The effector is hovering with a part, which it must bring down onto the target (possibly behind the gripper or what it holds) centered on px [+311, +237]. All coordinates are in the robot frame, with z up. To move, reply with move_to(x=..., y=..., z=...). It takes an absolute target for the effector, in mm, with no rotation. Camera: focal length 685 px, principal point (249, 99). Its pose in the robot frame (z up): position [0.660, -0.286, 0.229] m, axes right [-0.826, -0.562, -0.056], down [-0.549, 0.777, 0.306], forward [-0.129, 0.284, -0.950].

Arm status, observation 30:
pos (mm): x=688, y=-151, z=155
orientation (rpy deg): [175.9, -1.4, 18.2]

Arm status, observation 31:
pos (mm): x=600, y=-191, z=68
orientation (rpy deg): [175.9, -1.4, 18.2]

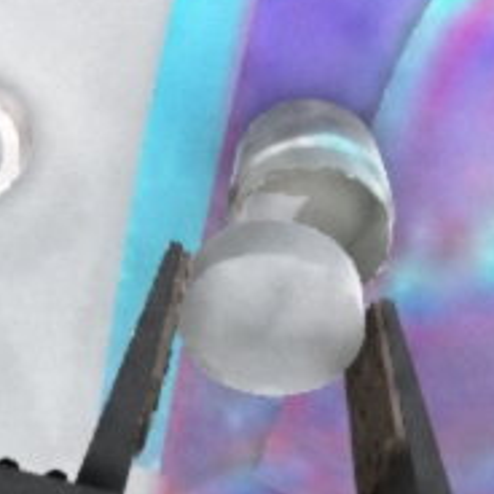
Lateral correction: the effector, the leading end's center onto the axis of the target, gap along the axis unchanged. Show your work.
Now at x=600, y=-191, z=68
Move by x=-1, y=-17, z=0
x: 600 - 1 = 599
y: -191 - 17 = -208
z: 68 + 0 = 68
Answer: move_to(x=599, y=-208, z=68)
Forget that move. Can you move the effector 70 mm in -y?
move_to(x=600, y=-261, z=68)
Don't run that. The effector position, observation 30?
x=688, y=-151, z=155
